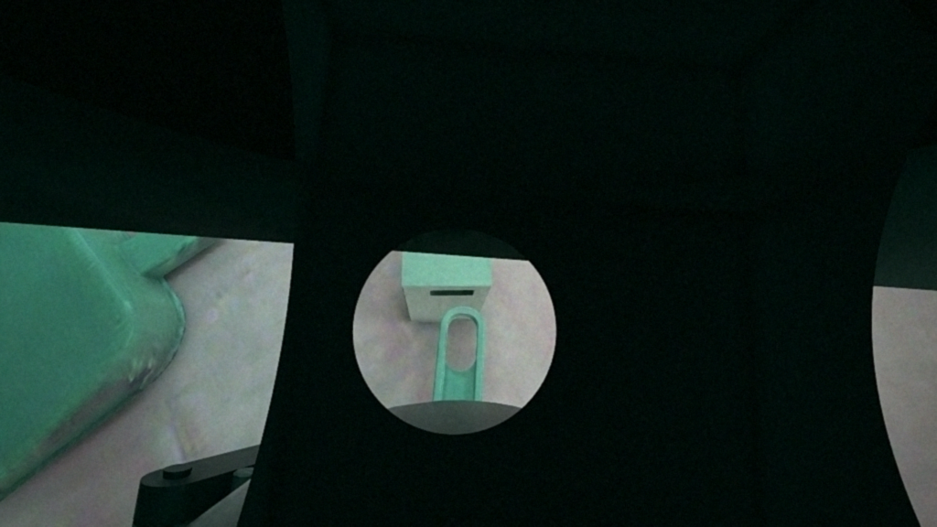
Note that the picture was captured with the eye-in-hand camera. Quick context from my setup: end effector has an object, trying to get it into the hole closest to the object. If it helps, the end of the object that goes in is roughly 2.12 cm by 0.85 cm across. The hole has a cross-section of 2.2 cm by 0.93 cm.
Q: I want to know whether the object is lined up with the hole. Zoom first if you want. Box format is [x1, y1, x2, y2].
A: [340, 240, 540, 440]
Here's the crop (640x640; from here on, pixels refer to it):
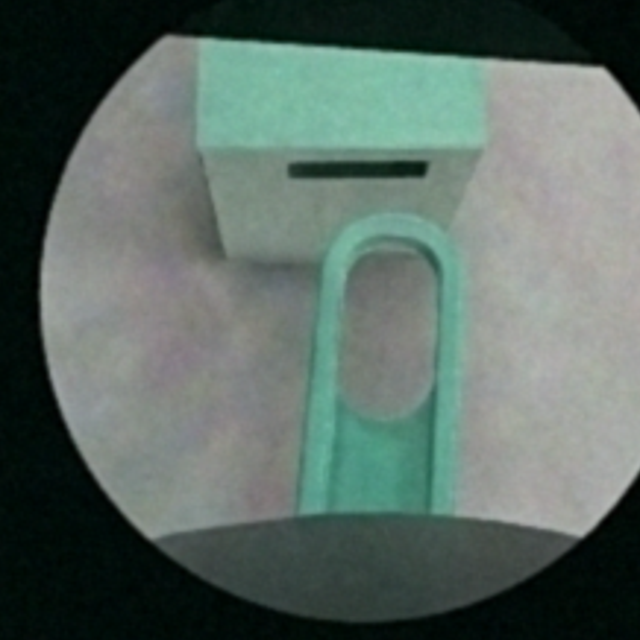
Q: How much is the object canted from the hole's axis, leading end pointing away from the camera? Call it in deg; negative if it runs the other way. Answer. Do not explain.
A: -0.4
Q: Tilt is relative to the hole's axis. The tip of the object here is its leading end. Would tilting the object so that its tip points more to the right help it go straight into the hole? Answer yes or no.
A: no
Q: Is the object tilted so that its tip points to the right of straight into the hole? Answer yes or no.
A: yes
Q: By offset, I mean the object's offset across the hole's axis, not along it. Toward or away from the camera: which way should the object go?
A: Away from the camera
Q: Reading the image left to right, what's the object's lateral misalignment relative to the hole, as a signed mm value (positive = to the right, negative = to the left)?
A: +5 mm
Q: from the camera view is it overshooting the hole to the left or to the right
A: to the right
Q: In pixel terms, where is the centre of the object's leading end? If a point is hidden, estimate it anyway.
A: [395, 217]
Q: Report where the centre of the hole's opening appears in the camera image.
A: [358, 170]
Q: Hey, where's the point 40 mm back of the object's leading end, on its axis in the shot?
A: [375, 500]
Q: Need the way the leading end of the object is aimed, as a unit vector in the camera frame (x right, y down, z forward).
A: [0.06, -0.93, 0.35]
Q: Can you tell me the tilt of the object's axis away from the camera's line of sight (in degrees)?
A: 75.9°
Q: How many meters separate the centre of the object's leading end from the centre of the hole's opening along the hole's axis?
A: 0.010 m
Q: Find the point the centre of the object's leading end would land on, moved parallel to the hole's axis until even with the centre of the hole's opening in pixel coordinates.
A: [393, 152]
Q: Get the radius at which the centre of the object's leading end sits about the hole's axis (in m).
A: 0.010 m
